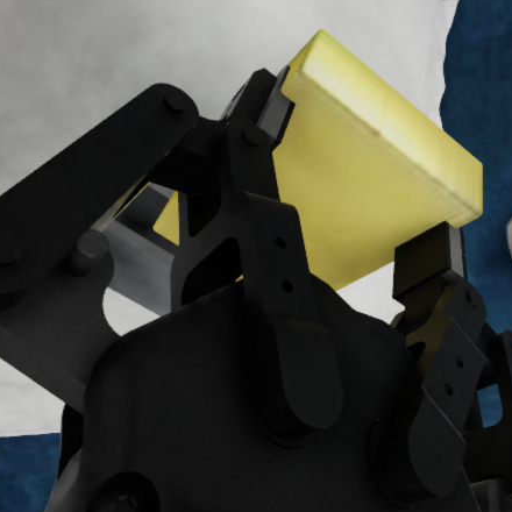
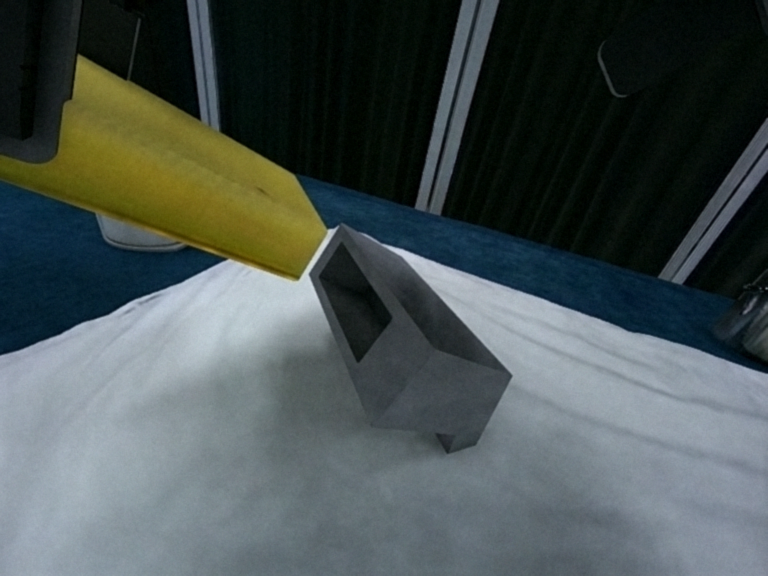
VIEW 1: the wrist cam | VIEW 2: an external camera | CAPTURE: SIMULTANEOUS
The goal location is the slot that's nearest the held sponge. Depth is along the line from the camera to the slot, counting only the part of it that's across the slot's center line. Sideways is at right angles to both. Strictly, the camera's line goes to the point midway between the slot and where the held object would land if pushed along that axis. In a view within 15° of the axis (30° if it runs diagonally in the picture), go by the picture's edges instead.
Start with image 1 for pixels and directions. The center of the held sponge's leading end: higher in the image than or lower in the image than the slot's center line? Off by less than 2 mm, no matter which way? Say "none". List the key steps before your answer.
Leading end at (233, 253), slot at (181, 232)
Gap along the axis ≈ 33.9 mm
Pushed straight in, it lands at (198, 277)
Its miss has a component of 45.5 px down in the image
Scale that way ≈ 2.07 px/mm
Offset = 45.5 / 2.07 = 22.0 mm
Answer: lower
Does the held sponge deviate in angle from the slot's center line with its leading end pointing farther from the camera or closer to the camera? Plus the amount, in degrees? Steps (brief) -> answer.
Leading end at (233, 253)
50 mm back along its center line: (300, 201)
If it were straight, that would be at (301, 205)
The difference has a component of 1.6 px farther from the camera
At about 1.92 px/mm, that's 1.6 / 1.92 = 0.8 mm
Its rear end leans asin(0.8 / 50) = 1° that way, so its leading end points closer to the camera
Answer: 1° closer
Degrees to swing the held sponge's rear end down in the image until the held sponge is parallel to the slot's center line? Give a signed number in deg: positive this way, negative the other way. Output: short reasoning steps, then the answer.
Leading end at (233, 253)
50 mm back along its center line: (300, 201)
If it were straight, that would be at (301, 205)
The difference has a component of 3.6 px up in the image
At about 2.74 px/mm, that's 3.6 / 2.74 = 1.3 mm
Its rear end leans asin(1.3 / 50) = 1° that way, so its leading end points down in the image
Answer: 1
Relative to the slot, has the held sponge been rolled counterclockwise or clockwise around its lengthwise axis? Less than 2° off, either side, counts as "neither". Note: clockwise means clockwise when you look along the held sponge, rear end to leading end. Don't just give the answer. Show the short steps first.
Across its leading end, its midline runs from (163, 208) to (296, 293)
Matched to the slot, that would run from (163, 209) to (297, 292)
So it's rolled about 1° clockwise
Answer: neither
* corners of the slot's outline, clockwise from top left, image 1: (129, 173), (248, 250), (232, 290), (102, 212)
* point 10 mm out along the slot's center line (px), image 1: (190, 224)
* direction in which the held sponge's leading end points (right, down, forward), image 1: [-0.58, 0.47, 0.66]
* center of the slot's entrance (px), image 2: (348, 293)
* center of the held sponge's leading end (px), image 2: (296, 220)
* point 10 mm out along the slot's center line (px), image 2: (331, 286)
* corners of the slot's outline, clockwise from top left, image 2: (341, 240), (393, 318), (357, 364), (318, 276)
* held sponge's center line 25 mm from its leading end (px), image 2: (240, 194)
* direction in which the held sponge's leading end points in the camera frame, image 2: [0.73, 0.30, 0.61]
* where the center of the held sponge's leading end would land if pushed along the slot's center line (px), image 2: (355, 250)
